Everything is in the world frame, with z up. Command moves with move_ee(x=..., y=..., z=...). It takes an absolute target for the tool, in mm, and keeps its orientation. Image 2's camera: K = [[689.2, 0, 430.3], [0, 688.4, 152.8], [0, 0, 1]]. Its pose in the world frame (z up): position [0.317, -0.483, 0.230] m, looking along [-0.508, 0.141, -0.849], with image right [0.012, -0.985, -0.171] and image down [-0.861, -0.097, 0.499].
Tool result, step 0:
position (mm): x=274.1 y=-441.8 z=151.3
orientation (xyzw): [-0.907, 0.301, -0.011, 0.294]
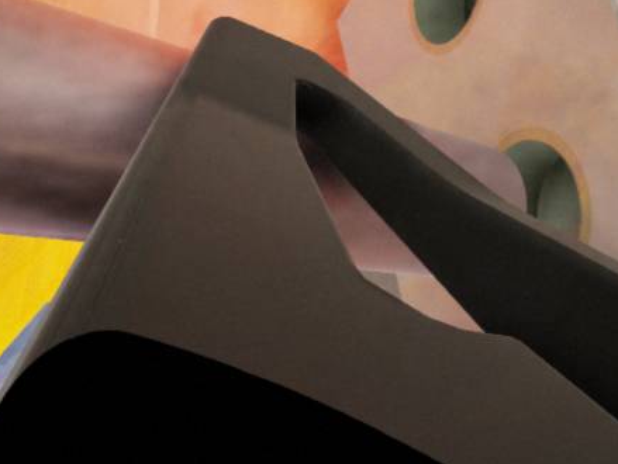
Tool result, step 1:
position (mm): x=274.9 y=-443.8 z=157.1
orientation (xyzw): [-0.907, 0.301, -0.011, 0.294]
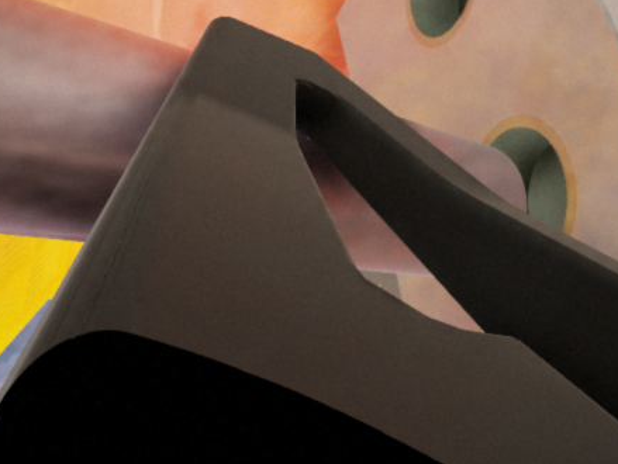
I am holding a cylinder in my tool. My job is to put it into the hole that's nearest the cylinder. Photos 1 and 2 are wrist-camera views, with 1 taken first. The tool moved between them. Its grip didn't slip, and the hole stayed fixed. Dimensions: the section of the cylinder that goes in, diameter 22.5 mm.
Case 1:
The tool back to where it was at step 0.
move_ee(x=274.1, y=-441.8, z=151.3)
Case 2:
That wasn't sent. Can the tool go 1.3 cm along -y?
move_ee(x=274.9, y=-456.8, z=157.1)
